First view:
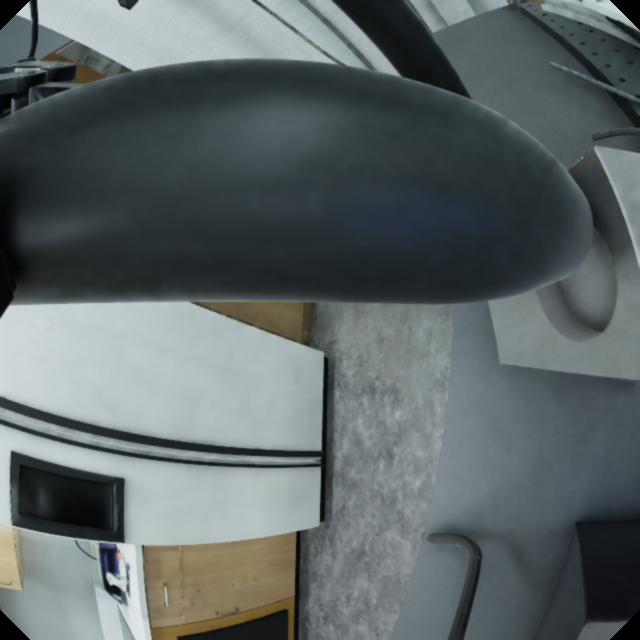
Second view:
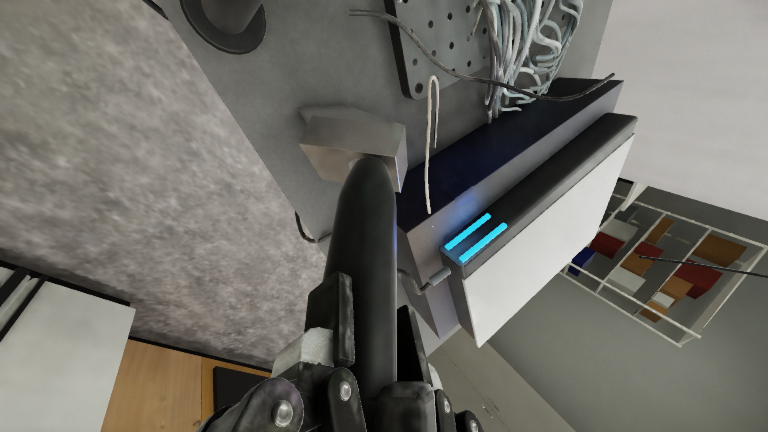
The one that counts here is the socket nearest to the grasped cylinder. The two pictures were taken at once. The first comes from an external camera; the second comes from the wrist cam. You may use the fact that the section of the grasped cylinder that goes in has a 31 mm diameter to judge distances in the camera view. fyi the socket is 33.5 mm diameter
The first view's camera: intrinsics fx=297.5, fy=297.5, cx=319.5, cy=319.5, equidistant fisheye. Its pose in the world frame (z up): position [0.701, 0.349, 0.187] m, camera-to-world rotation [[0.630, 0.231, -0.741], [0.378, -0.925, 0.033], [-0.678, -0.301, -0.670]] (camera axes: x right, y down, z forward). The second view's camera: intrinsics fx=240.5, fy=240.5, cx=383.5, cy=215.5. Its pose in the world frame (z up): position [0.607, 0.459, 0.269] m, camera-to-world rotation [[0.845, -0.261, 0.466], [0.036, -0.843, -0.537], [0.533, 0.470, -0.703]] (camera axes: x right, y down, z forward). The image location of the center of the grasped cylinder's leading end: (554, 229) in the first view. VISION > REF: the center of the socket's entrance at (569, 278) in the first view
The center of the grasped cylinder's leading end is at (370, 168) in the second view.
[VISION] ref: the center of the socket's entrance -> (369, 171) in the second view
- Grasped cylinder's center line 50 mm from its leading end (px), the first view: (360, 186)
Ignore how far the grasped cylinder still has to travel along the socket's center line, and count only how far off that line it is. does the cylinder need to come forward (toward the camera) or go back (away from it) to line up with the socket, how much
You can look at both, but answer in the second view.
back, 13 mm
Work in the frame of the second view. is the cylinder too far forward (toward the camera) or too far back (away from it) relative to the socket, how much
too far forward, 13 mm
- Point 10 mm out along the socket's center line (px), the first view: (543, 284)
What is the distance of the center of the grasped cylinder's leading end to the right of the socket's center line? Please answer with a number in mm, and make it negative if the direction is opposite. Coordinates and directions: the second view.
0
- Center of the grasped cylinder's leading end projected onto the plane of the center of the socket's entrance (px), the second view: (372, 163)
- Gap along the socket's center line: 5 mm
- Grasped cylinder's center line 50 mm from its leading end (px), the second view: (365, 224)
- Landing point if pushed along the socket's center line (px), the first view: (566, 227)
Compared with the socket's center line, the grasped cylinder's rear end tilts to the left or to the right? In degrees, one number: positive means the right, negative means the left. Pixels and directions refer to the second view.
10
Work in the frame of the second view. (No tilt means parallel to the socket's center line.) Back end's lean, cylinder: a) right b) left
a
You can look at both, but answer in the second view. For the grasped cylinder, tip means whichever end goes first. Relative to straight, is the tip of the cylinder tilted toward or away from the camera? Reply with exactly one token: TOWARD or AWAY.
AWAY
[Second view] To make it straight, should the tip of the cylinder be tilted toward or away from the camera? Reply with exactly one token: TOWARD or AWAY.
TOWARD
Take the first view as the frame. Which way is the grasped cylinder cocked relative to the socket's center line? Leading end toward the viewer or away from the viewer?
Away
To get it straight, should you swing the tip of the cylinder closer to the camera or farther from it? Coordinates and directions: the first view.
closer
